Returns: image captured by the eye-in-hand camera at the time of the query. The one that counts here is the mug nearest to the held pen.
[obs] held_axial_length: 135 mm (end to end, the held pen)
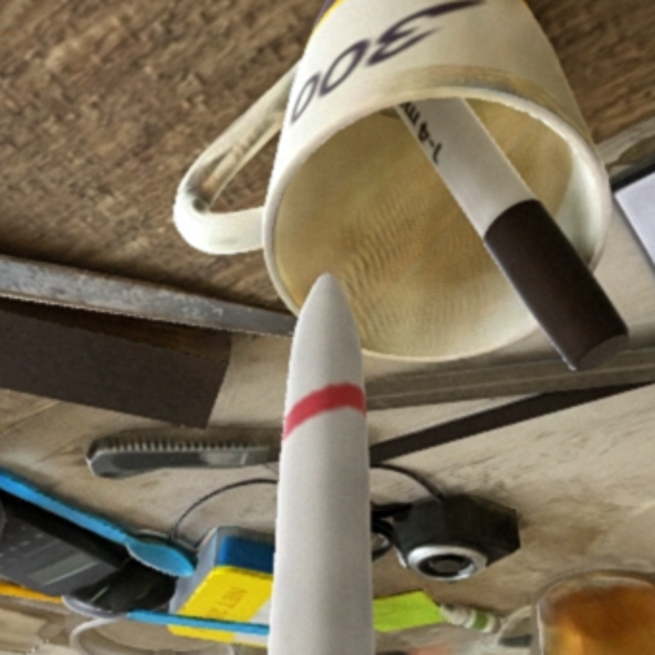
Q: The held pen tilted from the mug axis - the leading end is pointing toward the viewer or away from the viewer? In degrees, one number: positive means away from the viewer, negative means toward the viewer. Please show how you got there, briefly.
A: If it were straight, the held pen would be seen about 43° from end-on
It's seen about 38° from end-on
Its tail end leans 43 - 38 = 5° toward the viewer, so its leading end points away from the viewer
Answer: 5
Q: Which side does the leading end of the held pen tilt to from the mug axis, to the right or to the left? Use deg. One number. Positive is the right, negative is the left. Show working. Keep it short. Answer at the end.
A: Leading end at (327, 275)
50 mm back along its center line: (324, 436)
If it were straight, that would be at (324, 449)
The difference has a component of 2.0 px to the right
At about 5.02 px/mm, that's 2.0 / 5.02 = 0.4 mm
Its tail end leans asin(0.4 / 50) = 0° that way
Answer: 0
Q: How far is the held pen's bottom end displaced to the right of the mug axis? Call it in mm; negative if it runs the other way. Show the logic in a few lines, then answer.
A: Leading end at (327, 275), mug at (431, 247)
Gap along the axis ≈ 12.9 mm
Pushed straight in, it lands at (328, 238)
Its miss has a component of 102.6 px to the left
Scale that way ≈ 4.04 px/mm
Offset = 102.6 / 4.04 = 25.4 mm
Answer: -25.4
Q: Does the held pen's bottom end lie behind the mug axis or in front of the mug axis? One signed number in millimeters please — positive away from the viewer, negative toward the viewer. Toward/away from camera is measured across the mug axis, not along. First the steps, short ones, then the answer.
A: Leading end at (327, 275), mug at (431, 247)
Gap along the axis ≈ 12.9 mm
Pushed straight in, it lands at (328, 238)
Its miss has a component of 16.0 px toward the viewer
Scale that way ≈ 3.16 px/mm
Offset = 16.0 / 3.16 = 5.1 mm
Answer: -5.1
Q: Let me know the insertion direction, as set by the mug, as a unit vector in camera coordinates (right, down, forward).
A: [0.01, -0.83, 0.55]
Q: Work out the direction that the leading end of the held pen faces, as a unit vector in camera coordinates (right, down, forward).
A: [0.01, -0.78, 0.62]
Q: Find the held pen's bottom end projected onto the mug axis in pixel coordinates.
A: (434, 284)
